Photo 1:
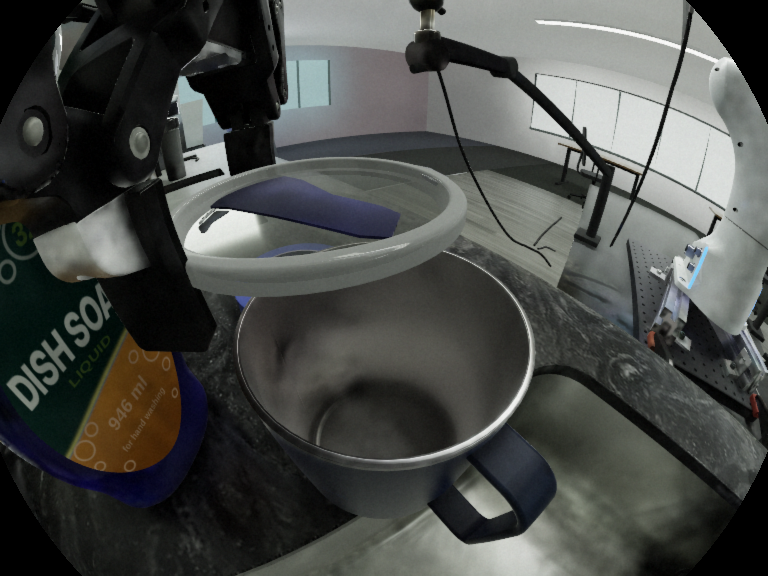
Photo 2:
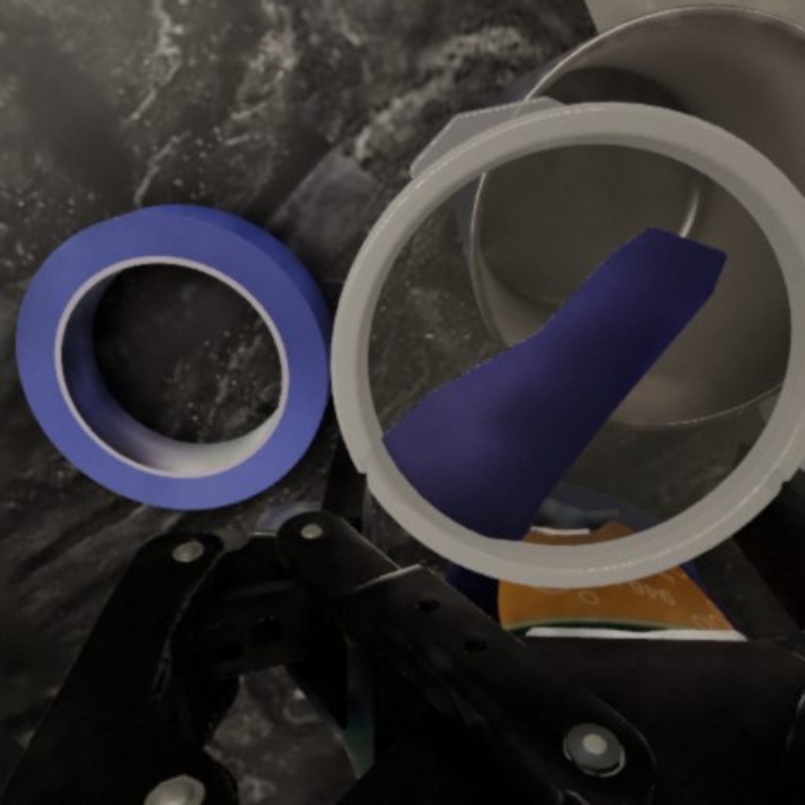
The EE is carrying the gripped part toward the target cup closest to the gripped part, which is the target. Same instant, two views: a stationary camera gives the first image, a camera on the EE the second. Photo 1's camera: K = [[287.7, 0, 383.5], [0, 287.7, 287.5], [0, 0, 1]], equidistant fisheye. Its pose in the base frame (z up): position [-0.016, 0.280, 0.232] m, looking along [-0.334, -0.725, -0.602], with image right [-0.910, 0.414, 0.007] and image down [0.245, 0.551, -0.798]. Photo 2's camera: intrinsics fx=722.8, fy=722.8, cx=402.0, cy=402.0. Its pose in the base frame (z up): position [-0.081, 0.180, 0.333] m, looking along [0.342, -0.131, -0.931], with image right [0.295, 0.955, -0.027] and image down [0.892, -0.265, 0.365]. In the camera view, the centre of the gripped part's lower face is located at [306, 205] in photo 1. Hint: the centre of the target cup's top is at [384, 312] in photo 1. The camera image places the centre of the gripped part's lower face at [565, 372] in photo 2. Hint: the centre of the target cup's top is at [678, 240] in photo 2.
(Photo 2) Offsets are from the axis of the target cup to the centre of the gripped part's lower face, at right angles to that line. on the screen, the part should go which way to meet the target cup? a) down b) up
b
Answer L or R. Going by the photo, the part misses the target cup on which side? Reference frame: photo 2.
L
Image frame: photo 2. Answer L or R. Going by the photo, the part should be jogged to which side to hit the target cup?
R
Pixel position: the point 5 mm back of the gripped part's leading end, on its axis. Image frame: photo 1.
[305, 190]
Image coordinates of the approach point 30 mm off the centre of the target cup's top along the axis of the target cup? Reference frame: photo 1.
[385, 212]
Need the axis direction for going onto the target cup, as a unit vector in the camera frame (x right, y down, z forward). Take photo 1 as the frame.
[-0.01, 0.80, 0.60]
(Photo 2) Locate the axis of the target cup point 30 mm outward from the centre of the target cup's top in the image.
[735, 267]
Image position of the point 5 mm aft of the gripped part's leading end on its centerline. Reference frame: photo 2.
[570, 380]
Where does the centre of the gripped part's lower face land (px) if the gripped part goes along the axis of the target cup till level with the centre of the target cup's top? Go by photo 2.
[546, 338]
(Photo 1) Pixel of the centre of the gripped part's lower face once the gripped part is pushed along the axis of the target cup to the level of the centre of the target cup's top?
[314, 267]
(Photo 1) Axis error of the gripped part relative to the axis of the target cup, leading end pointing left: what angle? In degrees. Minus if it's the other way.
+0.5
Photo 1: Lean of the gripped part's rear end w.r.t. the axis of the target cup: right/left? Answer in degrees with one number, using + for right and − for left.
+0.5
